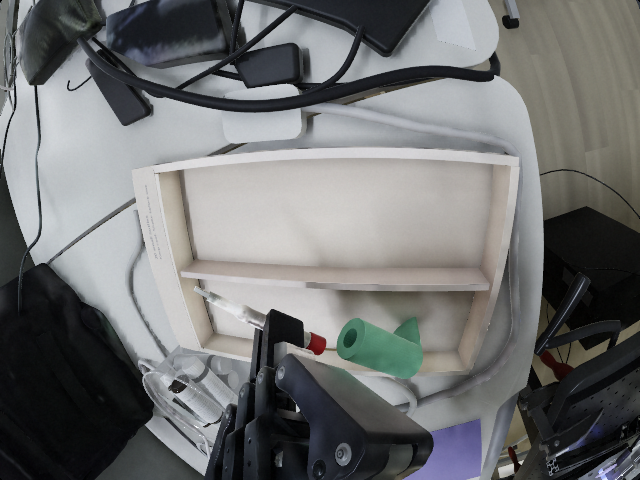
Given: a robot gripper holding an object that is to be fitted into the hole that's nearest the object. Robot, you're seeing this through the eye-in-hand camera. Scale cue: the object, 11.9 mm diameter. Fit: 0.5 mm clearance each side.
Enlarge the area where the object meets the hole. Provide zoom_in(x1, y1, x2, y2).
zoom_in(290, 300, 390, 400)
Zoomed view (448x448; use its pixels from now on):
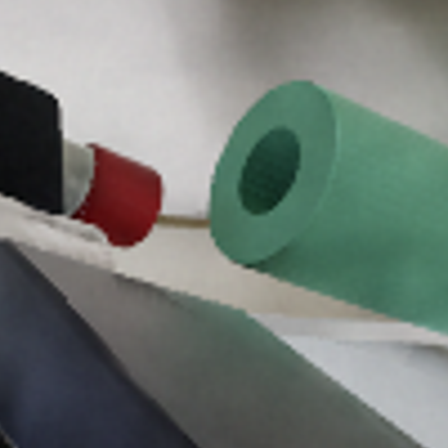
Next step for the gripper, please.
Shift the object 11.6 mm up in the image and 2.9 mm towards the camera. Then slide it straight in.
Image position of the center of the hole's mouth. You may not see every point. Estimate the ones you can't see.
(269, 170)
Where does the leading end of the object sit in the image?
(146, 211)
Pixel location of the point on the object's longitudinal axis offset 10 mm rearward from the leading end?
(83, 187)
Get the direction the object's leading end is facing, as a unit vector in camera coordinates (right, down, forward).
[0.82, 0.48, 0.32]
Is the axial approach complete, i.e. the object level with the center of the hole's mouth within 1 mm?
No
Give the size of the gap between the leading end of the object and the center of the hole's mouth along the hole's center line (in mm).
13.7 mm
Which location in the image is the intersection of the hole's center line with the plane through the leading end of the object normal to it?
(190, 137)
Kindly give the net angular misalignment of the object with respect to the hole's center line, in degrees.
1°
